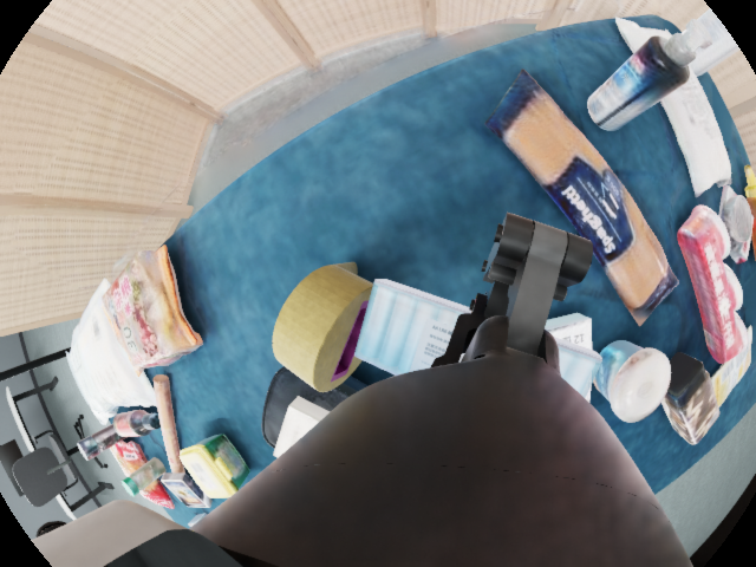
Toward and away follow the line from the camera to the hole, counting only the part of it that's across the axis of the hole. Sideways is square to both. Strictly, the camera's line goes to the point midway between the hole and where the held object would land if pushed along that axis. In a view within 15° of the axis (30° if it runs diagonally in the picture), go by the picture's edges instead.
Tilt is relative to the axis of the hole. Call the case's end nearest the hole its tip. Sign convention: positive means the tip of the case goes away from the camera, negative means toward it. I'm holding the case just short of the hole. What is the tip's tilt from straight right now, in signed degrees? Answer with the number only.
4.6
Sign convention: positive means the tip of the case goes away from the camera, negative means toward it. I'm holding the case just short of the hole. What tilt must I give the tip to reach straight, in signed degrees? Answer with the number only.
-4.6
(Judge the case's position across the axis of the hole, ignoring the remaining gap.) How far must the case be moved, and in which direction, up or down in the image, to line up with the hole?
21 mm down
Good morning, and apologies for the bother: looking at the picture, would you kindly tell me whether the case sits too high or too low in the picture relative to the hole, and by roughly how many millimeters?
Too high, by 21 mm
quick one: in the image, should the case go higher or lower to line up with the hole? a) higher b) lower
b
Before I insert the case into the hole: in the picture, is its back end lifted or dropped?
Lifted
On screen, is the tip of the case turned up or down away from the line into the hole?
down
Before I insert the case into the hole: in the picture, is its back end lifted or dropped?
Lifted
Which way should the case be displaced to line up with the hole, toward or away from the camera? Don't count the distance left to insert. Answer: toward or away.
away
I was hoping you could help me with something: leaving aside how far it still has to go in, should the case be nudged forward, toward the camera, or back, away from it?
back
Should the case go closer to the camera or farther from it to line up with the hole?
Farther
